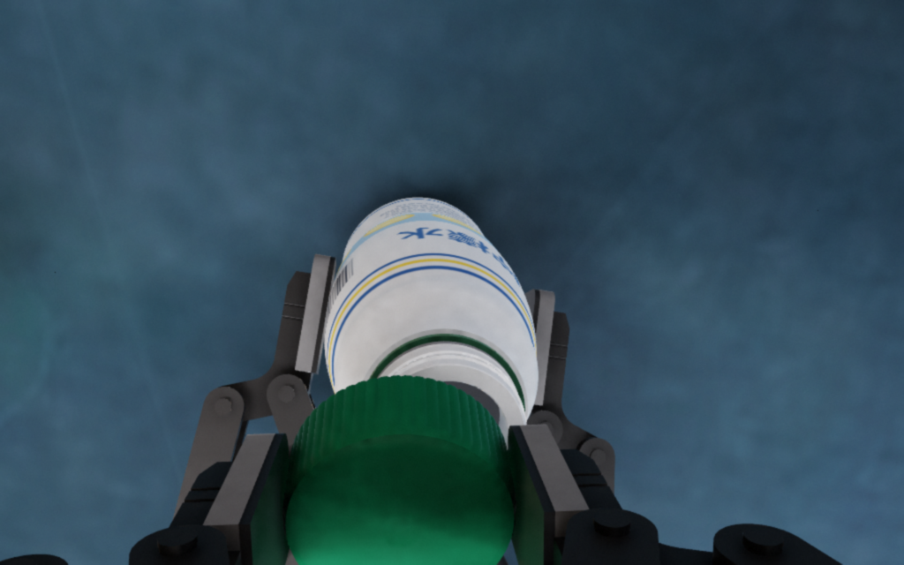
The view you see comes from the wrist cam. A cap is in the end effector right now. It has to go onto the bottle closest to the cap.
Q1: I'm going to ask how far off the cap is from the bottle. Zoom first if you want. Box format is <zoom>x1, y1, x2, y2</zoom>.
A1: <zoom>100, 125, 540, 565</zoom>
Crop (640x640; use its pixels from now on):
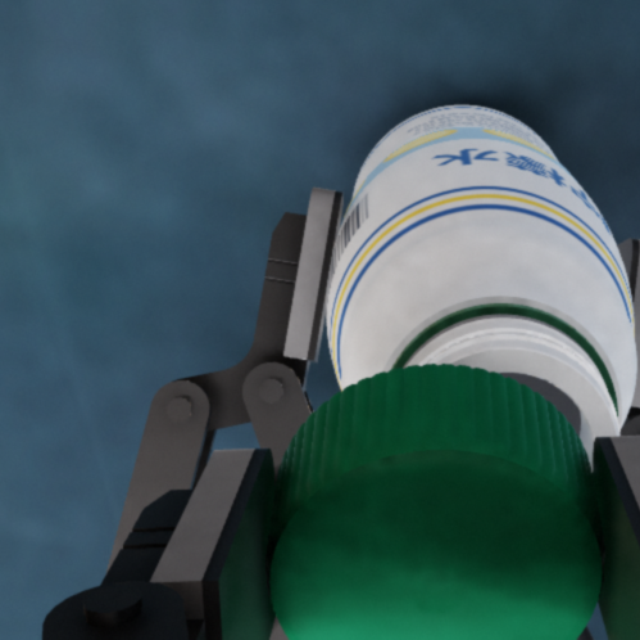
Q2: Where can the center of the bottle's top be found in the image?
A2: (505, 457)
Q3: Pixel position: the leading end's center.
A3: (435, 495)
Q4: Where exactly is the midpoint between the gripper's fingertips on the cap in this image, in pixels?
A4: (436, 531)
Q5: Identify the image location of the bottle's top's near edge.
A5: (494, 345)
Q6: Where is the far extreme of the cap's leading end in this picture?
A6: (451, 612)
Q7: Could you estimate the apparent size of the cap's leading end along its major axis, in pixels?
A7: 316 px
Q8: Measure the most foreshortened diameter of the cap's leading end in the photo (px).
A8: 250 px
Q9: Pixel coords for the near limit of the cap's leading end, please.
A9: (418, 363)
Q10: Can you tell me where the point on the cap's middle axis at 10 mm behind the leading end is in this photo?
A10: (436, 547)
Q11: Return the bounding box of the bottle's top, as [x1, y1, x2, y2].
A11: [388, 345, 620, 565]
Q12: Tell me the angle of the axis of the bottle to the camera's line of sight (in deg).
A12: 23 deg
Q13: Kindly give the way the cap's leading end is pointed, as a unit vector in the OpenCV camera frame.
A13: [-0.07, -0.45, 0.89]
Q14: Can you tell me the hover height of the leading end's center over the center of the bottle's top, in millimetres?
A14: 15.6 mm
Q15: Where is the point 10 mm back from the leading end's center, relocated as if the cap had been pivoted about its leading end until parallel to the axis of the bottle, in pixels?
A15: (436, 529)
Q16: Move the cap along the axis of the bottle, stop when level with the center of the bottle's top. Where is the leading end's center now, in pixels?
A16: (434, 450)
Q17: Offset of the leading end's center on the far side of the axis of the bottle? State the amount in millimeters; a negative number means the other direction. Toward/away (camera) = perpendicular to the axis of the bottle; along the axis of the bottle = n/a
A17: -2.5
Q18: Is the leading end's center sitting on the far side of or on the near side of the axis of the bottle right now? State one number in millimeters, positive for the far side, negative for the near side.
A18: -2.5
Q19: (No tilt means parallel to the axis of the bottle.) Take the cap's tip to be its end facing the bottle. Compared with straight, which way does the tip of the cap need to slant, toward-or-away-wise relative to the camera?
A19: Away from the camera
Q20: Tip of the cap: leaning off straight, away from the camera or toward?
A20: Toward
